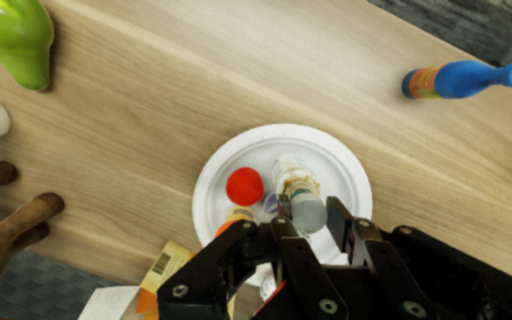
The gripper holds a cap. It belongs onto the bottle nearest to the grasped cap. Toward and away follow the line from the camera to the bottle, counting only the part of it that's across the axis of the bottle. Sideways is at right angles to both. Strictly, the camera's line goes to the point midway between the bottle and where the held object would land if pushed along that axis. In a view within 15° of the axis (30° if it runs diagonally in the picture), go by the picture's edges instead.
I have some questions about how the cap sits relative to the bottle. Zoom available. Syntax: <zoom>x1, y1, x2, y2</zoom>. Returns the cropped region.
<zoom>260, 160, 360, 260</zoom>
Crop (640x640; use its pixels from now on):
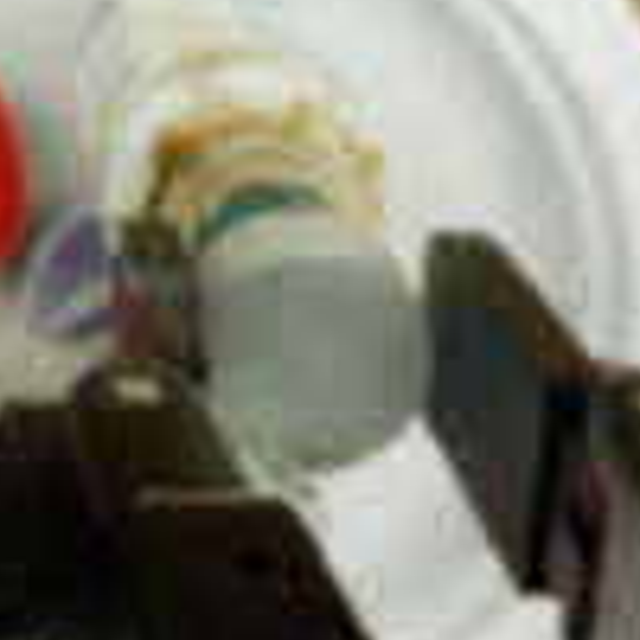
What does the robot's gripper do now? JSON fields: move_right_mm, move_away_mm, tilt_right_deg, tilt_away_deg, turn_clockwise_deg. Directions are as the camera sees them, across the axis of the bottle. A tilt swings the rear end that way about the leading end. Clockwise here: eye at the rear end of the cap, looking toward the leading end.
{"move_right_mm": 0.6, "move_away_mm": 3.7, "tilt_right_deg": 0, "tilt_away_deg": 1, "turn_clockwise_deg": 0}
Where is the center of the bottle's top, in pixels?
[269, 253]
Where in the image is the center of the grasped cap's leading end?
[292, 318]
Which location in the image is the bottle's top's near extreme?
[239, 183]
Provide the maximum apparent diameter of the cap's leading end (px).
238 px
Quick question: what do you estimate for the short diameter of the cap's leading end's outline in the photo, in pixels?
215 px
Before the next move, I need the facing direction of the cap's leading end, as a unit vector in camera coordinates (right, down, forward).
[0.02, -0.24, 0.97]
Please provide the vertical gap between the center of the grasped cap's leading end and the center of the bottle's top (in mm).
24.6 mm
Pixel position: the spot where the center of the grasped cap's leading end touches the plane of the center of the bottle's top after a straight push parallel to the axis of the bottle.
[255, 231]
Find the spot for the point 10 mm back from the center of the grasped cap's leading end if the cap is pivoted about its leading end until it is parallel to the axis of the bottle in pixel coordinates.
[310, 361]
